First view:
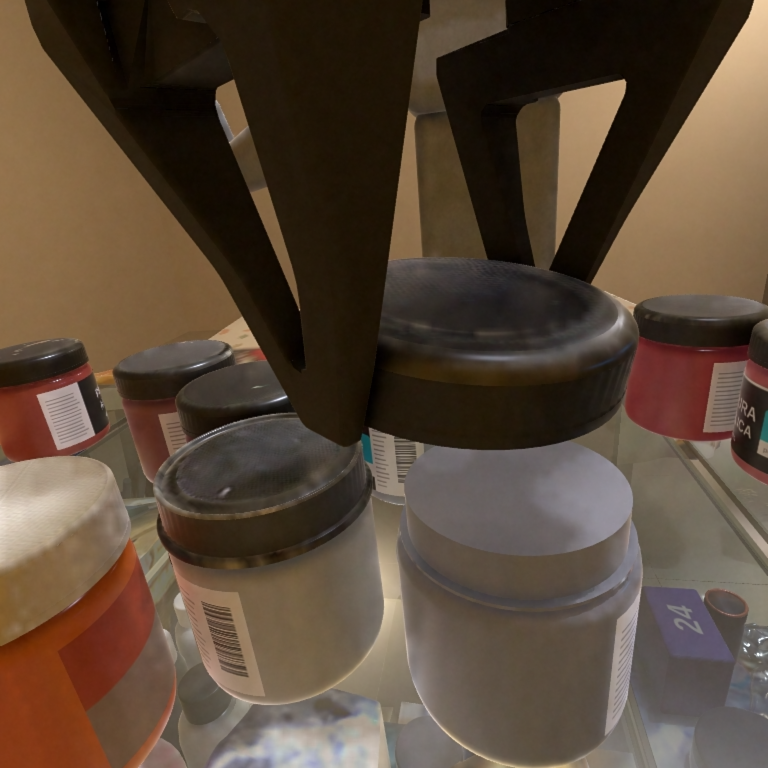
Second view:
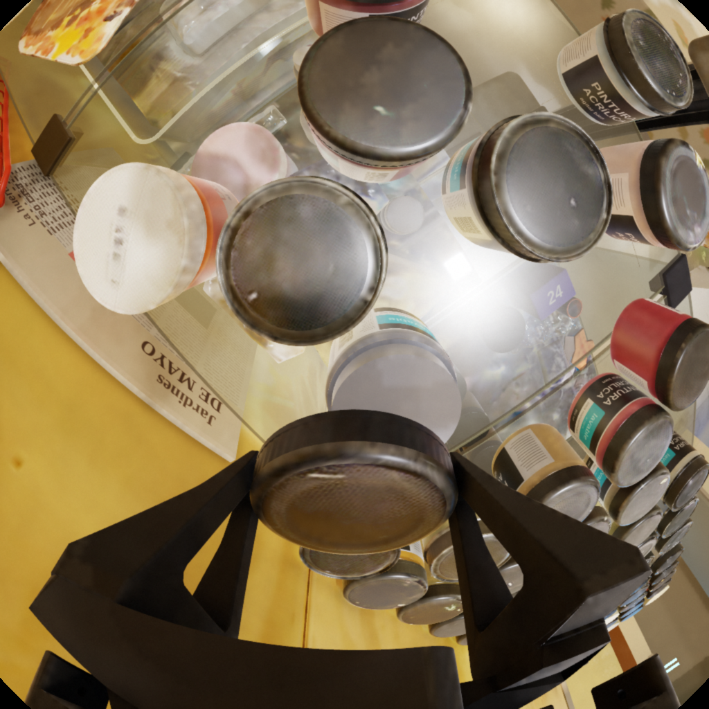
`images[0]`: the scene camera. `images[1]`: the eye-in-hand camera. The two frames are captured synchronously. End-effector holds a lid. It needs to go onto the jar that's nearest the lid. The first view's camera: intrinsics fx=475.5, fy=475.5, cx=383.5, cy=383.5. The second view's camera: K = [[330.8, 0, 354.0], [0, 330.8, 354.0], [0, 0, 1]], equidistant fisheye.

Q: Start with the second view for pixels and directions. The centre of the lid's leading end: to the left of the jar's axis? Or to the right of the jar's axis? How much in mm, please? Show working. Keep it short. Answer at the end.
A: Leading end at (353, 481), jar at (397, 416)
Gap along the axis ≈ 42.2 mm
Pushed straight on, it lands at (352, 416)
Its miss has a component of 45.1 px to the left
Scale that way ≈ 2.2 px/mm
Offset = 45.1 / 2.2 = 20.5 mm
So: Left, 20.5 mm
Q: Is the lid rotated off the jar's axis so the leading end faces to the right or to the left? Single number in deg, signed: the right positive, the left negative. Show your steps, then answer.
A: Leading end at (353, 481)
10 mm back along its center line: (354, 505)
If it were straight, that would be at (354, 502)
The difference has a component of 1.0 px to the left
At about 3.05 px/mm, that's 1.0 / 3.05 = 0.3 mm
Its rear end leans asin(0.3 / 10) = 2° that way, so its leading end points to the right
So: 2
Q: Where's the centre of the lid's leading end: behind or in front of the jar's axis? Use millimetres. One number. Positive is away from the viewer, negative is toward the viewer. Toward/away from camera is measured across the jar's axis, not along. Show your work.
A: The second view: leading end at (353, 481), jar at (397, 416)
The first view: leading end at (458, 358), jar at (511, 480)
Let g be the gap along the axis, d the offset away from the second view's camera, and s the offset to the right in the second view
s ≈ -20.5 mm
In the second view it looks 19.0 mm out along the axis: 0.56 g + 0.82 d + 0.1 s = 19.0
In the first view it looks 26.2 mm out along the axis: 0.84 g - 0.23 d + 0.49 s = 26.2
Solving: g = 42.3 mm, d = -3.2 mm
So: -3.2
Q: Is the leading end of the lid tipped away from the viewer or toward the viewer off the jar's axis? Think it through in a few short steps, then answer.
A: Leading end at (353, 481)
10 mm back along its center line: (354, 505)
If it were straight, that would be at (354, 502)
The difference has a component of 3.5 px away from the viewer
At about 2.0 px/mm, that's 3.5 / 2.0 = 1.8 mm
Its rear end leans asin(1.8 / 10) = 10° that way, so its leading end points toward the viewer
So: Toward
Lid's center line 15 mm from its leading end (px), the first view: (465, 294)
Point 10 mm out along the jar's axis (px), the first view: (511, 449)
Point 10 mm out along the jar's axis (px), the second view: (400, 428)
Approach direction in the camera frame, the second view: [-0.02, -0.38, 0.93]
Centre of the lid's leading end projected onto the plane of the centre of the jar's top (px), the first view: (464, 514)
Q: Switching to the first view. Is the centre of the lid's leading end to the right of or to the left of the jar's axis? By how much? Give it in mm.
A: Left, 12.5 mm
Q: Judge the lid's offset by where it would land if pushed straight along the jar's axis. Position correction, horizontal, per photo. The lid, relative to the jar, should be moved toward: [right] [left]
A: Right
